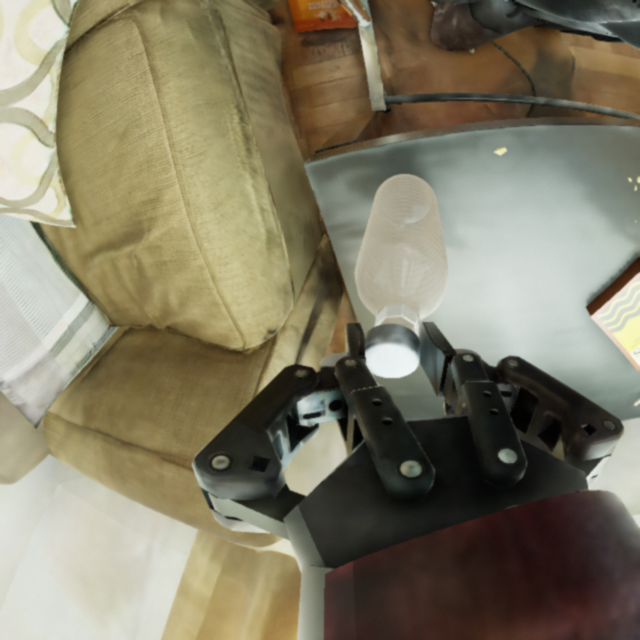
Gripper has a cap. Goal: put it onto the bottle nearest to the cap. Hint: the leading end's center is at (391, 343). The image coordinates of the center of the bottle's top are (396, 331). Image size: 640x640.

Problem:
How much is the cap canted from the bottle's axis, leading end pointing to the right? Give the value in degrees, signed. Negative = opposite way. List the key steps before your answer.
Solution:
Leading end at (391, 343)
10 mm back along its center line: (390, 357)
If it were straight, that would be at (390, 356)
The difference has a component of 0.1 px to the right
At about 1.96 px/mm, that's 0.1 / 1.96 = 0.1 mm
Its back end leans asin(0.1 / 10) = 1° that way, so its leading end points to the left
=> -1
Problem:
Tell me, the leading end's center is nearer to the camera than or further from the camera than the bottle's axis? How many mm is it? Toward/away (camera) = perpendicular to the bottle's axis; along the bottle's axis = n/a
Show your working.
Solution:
Leading end at (391, 343), bottle at (396, 331)
Gap along the axis ≈ 9.0 mm
Pushed straight on, it lands at (392, 331)
Its miss has a component of 0.2 px further from the camera
Scale that way ≈ 1.34 px/mm
Offset = 0.2 / 1.34 = 0.1 mm
=> 0.1 mm further
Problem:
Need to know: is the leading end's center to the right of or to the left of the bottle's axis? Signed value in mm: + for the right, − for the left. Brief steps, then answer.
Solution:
Leading end at (391, 343), bottle at (396, 331)
Gap along the axis ≈ 9.0 mm
Pushed straight on, it lands at (392, 331)
Its miss has a component of 3.8 px to the left
Scale that way ≈ 1.82 px/mm
Offset = 3.8 / 1.82 = 2.1 mm
=> -2.1
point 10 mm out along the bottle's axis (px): (395, 344)
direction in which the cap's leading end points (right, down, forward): [0.21, -0.71, 0.68]
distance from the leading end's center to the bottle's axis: 2.1 mm
